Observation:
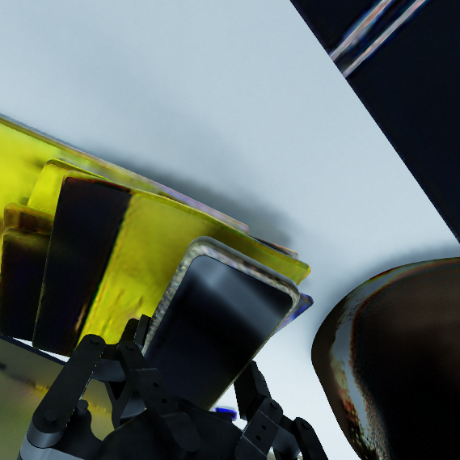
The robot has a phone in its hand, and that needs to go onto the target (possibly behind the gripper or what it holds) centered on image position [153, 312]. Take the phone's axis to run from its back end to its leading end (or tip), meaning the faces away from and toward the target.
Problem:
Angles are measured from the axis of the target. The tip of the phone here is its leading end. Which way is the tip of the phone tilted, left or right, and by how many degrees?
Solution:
Right, 5.1 degrees
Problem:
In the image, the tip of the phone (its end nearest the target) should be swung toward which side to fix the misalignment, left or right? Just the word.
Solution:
left
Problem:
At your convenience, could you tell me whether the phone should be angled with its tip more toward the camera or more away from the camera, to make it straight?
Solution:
Toward
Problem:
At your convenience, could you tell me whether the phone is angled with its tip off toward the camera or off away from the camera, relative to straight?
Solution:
Away
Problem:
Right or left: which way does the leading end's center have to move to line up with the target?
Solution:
Left
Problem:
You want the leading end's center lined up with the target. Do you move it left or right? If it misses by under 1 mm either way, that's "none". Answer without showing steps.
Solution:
Left
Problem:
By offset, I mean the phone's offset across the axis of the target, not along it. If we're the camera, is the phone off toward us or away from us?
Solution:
toward us
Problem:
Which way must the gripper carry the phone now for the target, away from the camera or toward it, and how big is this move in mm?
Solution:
Away from the camera, 2 mm.
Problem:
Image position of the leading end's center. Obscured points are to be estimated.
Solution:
(195, 345)
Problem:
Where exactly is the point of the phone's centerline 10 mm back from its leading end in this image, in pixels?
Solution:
(194, 355)
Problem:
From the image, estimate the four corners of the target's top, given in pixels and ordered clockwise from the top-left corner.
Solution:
(64, 159), (318, 265), (199, 392), (29, 348)
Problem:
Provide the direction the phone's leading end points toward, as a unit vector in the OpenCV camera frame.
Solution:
[0.10, -0.46, 0.88]
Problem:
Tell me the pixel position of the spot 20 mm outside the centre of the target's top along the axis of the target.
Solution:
(150, 332)
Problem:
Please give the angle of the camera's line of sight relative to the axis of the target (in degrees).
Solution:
46.9
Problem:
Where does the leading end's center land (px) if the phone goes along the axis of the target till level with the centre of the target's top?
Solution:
(194, 313)
